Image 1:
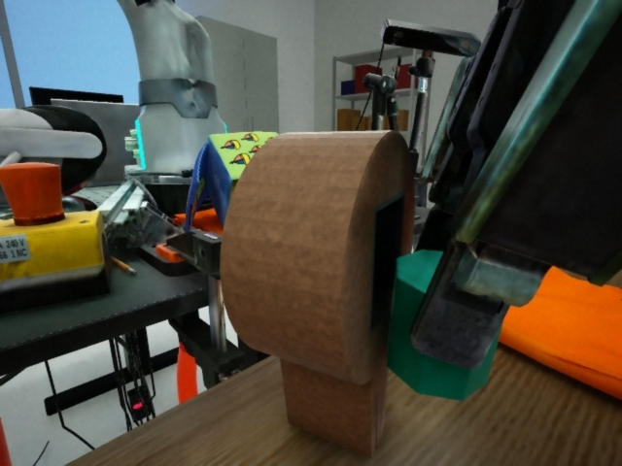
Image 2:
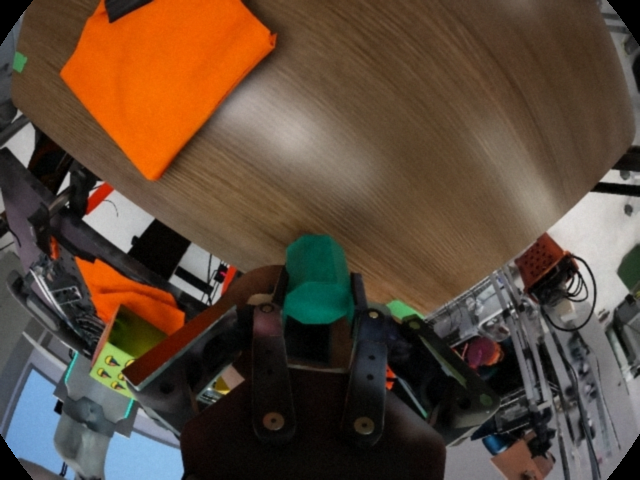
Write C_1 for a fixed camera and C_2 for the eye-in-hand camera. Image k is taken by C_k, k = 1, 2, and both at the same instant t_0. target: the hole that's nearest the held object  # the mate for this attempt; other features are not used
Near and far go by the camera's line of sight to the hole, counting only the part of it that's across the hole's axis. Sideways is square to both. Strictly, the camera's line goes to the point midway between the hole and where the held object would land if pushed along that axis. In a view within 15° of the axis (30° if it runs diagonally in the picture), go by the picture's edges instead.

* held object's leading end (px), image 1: x=391, y=312
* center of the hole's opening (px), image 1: x=389, y=257
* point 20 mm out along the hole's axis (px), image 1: x=441, y=265
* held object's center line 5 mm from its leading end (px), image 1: x=404, y=314
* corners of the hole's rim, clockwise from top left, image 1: x=376, y=212, x=404, y=195, x=398, y=289, x=371, y=331
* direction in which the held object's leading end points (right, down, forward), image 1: [-0.98, -0.08, 0.20]
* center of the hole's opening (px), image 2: x=298, y=324
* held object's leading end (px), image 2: x=314, y=298
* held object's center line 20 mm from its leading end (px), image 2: x=316, y=277
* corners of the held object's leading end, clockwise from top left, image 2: x=299, y=276, x=325, y=276, x=331, y=324, x=301, y=324
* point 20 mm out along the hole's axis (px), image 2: x=308, y=307
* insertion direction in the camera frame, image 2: [-0.35, 0.71, 0.60]
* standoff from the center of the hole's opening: 4.1 mm
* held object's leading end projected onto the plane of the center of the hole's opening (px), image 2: x=312, y=301
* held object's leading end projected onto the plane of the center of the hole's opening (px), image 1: x=381, y=310
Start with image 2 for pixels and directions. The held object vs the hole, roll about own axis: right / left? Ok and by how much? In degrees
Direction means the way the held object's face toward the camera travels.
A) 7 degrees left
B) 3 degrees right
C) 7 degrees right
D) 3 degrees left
C
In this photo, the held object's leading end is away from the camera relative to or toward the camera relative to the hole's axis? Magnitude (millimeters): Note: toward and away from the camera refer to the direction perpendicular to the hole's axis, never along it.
away, 21.5 mm
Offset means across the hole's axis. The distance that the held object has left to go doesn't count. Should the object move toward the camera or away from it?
toward
